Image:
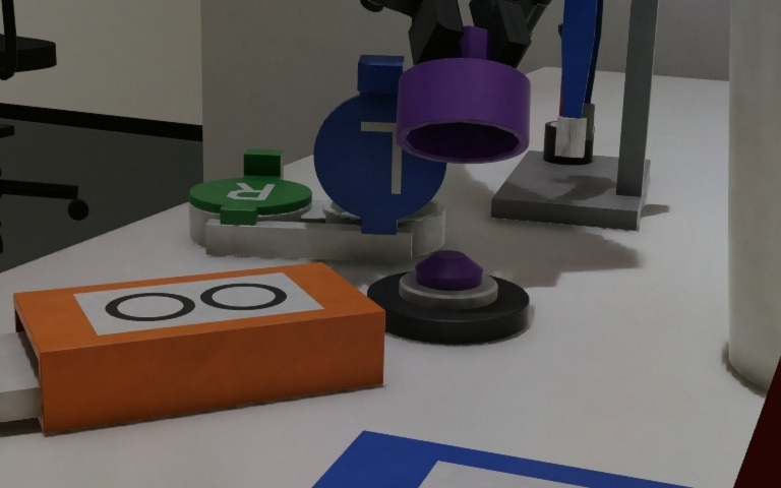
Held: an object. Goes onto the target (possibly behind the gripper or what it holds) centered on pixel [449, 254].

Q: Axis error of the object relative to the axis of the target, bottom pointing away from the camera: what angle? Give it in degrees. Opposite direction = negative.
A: -30.3
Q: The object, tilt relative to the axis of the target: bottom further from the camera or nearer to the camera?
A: Nearer
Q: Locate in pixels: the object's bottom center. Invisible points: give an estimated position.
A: (462, 143)
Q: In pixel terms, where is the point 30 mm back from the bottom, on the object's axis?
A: (466, 45)
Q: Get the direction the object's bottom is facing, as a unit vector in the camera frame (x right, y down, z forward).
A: [-0.06, 0.97, -0.25]
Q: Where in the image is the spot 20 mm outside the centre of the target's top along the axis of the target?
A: (452, 188)
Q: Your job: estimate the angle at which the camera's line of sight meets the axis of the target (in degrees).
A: 73.7 deg
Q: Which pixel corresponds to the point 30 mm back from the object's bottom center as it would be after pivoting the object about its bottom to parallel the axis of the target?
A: (466, 36)
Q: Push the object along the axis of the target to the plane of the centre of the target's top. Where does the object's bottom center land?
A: (457, 255)
